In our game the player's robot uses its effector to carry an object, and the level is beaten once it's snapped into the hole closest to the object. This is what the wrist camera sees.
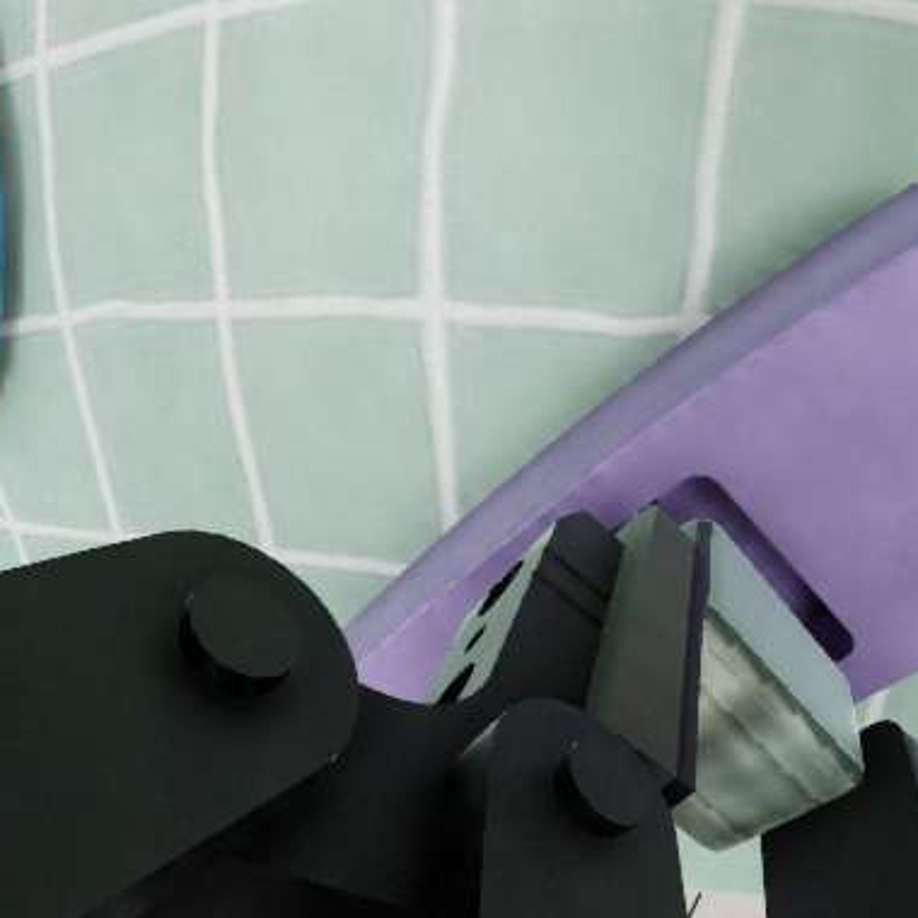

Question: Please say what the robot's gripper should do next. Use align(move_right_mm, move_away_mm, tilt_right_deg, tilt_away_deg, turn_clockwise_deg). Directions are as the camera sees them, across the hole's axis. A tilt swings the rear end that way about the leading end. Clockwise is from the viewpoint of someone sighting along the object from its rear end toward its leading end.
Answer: align(-0.3, -2.0, -3, 3, -2)
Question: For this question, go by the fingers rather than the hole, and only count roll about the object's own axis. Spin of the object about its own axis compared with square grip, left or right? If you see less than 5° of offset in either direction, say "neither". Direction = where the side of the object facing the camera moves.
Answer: right
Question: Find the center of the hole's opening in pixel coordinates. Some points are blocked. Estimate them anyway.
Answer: [712, 610]
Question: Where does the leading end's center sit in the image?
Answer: [710, 643]
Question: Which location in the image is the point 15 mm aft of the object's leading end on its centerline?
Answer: [708, 726]
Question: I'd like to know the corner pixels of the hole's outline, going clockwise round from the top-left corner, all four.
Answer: [554, 571], [703, 465], [863, 648], [720, 725]
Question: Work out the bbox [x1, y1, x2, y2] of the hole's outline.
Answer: [554, 465, 863, 725]
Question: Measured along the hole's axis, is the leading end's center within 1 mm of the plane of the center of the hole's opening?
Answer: no
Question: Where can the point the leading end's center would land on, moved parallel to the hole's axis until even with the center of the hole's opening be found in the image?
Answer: [712, 623]
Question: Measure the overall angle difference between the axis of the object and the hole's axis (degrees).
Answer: 4.4°
